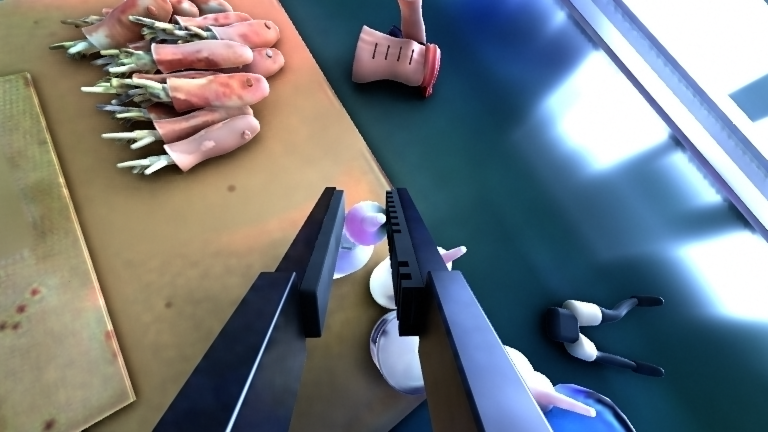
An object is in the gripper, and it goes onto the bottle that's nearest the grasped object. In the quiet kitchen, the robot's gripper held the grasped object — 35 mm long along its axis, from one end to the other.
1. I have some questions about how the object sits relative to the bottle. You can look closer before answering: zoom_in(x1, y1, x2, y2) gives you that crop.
zoom_in(290, 130, 430, 270)
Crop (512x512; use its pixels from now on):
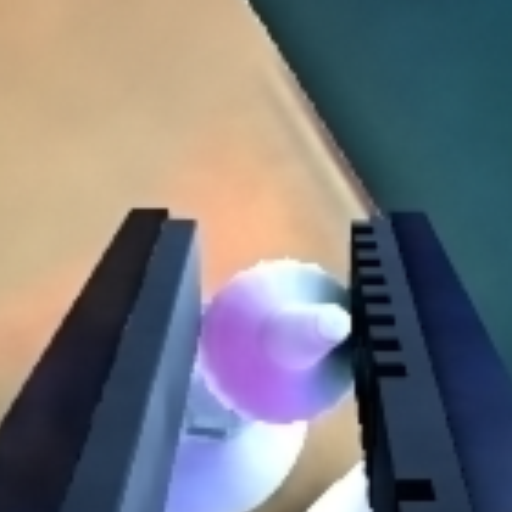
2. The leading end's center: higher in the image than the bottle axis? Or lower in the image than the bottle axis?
lower
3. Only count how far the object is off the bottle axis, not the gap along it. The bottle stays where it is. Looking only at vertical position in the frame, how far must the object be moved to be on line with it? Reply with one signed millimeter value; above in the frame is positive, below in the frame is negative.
+1.5 mm
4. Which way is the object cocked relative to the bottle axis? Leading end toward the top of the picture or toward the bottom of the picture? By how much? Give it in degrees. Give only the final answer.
up, 12.6 degrees
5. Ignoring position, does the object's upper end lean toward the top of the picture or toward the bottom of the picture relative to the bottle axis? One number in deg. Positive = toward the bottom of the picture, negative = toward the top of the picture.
+12.6
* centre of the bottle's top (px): [214, 382]
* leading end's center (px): [272, 346]
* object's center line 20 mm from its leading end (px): [298, 334]
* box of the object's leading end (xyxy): [195, 269, 348, 424]
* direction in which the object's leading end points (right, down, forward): [-0.19, 0.08, 0.98]
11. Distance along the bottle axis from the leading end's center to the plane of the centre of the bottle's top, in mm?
Can't tell exactly when looking along the axis: about 19 to 33 mm. A look from the side would settle it.
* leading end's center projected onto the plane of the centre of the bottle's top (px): [248, 395]
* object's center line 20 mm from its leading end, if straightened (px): [301, 285]
